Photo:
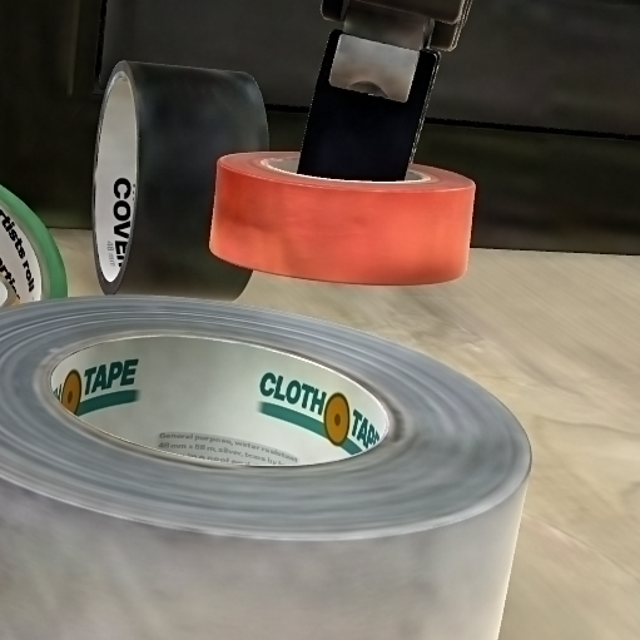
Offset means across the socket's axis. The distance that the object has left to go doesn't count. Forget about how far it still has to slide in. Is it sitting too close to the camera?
Yes

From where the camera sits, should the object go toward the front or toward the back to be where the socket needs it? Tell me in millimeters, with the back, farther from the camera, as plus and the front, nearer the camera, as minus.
+12.2 mm

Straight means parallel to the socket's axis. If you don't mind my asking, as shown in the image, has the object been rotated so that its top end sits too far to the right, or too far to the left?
Its top end sits 3° too far to the left.

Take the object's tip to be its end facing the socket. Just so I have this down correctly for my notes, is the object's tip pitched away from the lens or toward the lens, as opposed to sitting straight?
Toward

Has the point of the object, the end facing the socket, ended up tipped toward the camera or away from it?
Toward the camera

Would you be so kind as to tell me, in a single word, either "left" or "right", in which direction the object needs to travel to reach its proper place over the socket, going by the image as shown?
left

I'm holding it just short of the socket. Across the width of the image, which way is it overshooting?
To the right.

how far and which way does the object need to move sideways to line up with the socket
20.7 mm left
